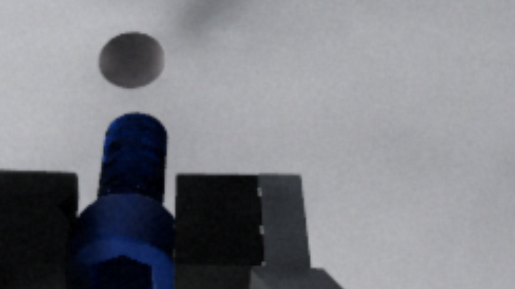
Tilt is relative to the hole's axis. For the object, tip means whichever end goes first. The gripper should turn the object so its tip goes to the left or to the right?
So the tip goes to the left.
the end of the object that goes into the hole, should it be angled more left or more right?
left
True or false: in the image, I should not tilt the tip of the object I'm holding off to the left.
False
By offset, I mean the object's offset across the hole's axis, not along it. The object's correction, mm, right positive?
0.7 mm
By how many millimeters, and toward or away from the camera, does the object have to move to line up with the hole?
3.8 mm toward the camera.
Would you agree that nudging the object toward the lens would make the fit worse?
No
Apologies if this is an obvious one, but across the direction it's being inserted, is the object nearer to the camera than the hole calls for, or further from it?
further
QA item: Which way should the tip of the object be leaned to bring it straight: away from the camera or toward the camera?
The tip should be leaned 2° toward the camera.
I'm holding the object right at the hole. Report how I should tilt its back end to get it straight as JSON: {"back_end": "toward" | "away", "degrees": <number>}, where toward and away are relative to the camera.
{"back_end": "away", "degrees": 2}
